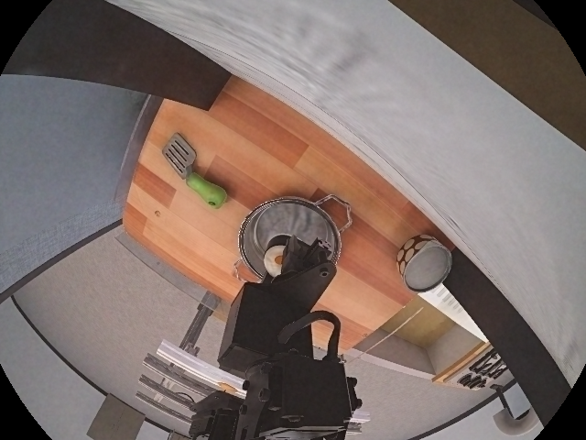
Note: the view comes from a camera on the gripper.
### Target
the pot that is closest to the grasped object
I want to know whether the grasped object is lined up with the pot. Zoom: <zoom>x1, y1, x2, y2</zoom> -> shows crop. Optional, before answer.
<zoom>200, 180, 390, 370</zoom>
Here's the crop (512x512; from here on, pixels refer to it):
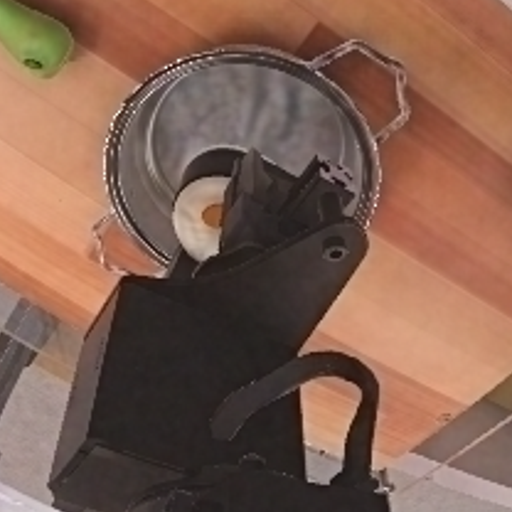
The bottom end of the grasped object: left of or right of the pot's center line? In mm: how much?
0.7 mm left
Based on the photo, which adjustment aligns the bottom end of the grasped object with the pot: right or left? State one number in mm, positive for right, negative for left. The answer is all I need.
0.7
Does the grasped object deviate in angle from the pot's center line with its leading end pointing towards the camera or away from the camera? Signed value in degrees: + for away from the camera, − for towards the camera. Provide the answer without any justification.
-1
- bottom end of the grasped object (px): (236, 188)
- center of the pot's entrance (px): (239, 184)
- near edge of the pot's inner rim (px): (261, 54)
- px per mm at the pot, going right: 2.9
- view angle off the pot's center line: 30°
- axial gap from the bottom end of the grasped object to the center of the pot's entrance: 2.4 mm
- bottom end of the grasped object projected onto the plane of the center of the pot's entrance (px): (237, 185)
